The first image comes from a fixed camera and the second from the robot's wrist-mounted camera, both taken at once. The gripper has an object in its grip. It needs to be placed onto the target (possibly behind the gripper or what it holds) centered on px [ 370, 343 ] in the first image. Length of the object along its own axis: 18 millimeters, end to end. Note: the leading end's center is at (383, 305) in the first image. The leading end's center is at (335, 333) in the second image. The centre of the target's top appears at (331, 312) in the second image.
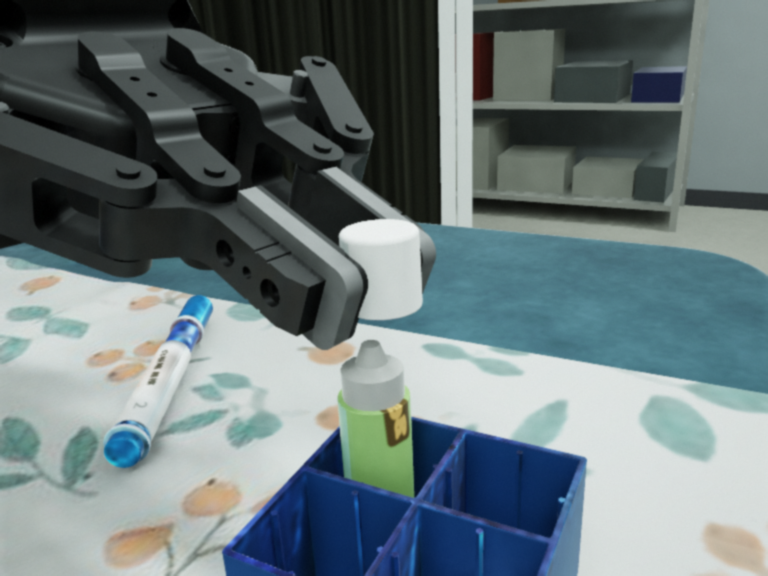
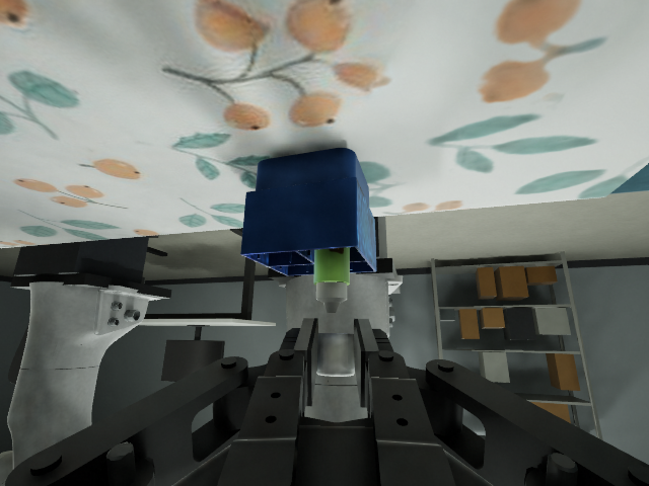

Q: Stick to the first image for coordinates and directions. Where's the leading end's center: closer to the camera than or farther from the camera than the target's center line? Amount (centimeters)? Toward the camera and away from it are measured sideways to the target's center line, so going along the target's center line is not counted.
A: Closer, 0.05 cm

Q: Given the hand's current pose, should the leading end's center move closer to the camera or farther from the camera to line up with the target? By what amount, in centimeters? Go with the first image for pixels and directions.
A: Farther, 0.05 cm

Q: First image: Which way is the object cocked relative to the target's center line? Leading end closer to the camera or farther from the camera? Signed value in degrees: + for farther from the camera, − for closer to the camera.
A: -1
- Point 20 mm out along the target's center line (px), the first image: (365, 264)
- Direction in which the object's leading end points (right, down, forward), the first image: [0.06, 0.93, 0.35]
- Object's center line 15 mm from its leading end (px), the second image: (335, 367)
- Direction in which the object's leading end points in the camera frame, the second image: [0.01, -0.95, 0.30]
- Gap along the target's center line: 0.99 cm
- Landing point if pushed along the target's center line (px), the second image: (335, 313)
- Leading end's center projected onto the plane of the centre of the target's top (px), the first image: (385, 344)
